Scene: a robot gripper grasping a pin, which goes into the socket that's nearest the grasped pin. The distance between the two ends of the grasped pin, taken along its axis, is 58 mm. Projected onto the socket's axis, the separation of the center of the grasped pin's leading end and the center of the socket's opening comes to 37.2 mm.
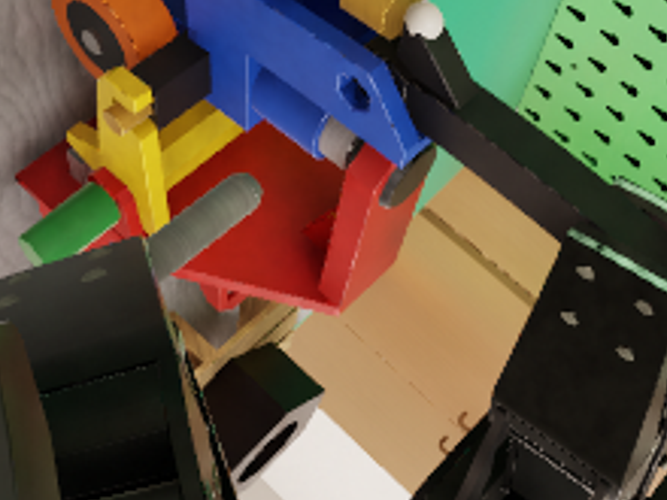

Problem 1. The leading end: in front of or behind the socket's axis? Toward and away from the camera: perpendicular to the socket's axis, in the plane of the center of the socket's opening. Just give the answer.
in front

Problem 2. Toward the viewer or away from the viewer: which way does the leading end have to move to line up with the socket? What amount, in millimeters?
away, 8 mm

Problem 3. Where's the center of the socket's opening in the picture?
(353, 94)

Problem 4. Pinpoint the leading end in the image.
(251, 185)

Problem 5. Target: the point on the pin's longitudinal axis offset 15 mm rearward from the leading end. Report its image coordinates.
(195, 228)

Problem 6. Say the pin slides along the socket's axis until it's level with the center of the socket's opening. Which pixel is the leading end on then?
(374, 89)
